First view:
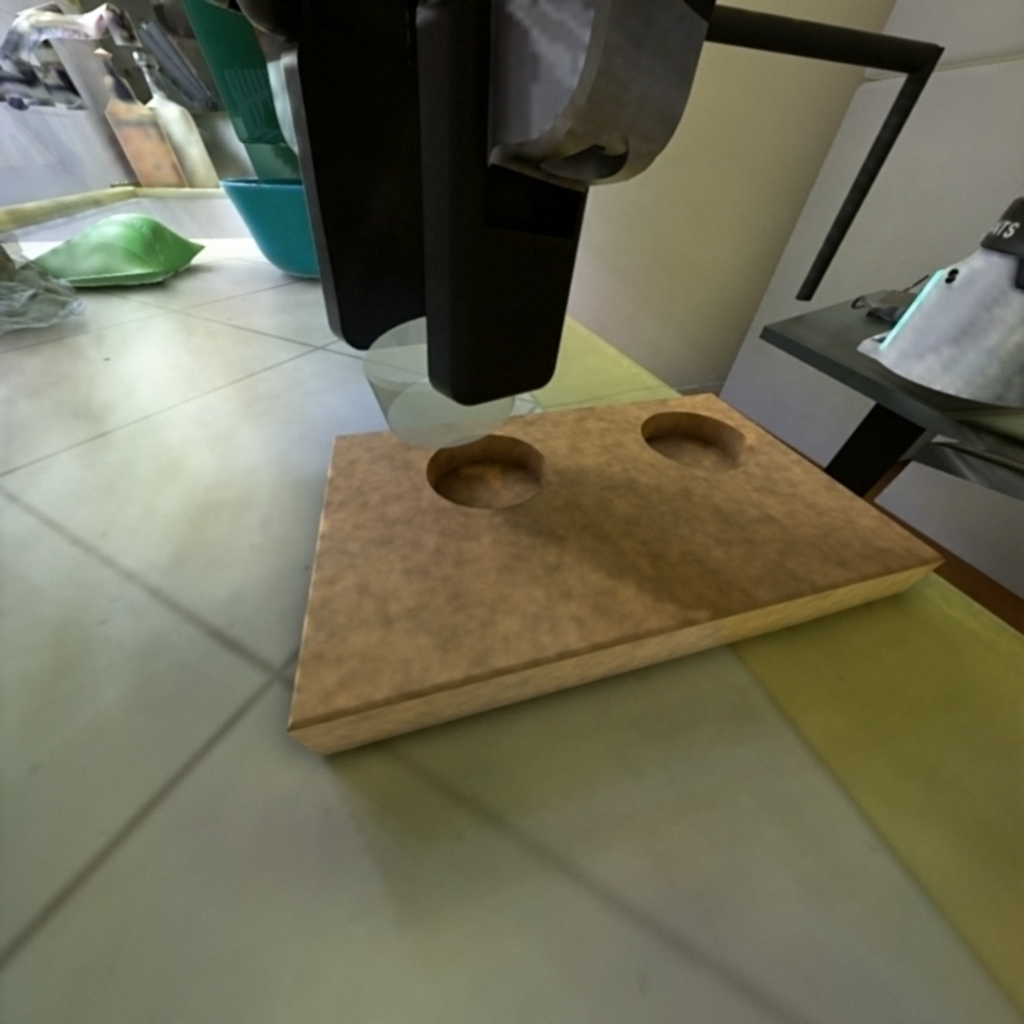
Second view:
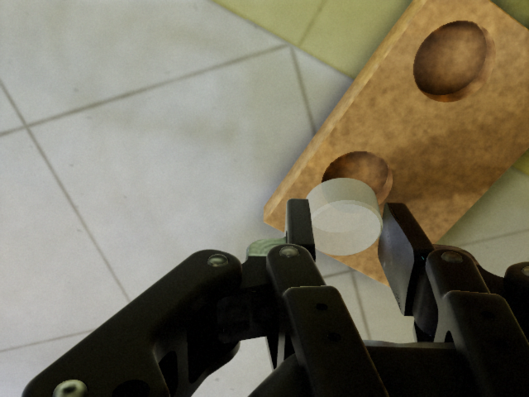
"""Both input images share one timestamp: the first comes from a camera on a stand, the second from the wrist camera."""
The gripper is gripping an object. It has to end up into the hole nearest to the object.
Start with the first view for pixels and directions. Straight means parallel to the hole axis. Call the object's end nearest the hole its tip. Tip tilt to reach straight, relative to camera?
6° toward the camera.
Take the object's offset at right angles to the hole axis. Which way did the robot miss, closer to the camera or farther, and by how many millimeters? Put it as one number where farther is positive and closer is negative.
+4.6 mm
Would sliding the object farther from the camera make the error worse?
Yes
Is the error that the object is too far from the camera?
Yes
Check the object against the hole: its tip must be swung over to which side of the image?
Left
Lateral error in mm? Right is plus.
-7.1 mm
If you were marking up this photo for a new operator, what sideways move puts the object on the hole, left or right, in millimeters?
Right, 7.1 mm
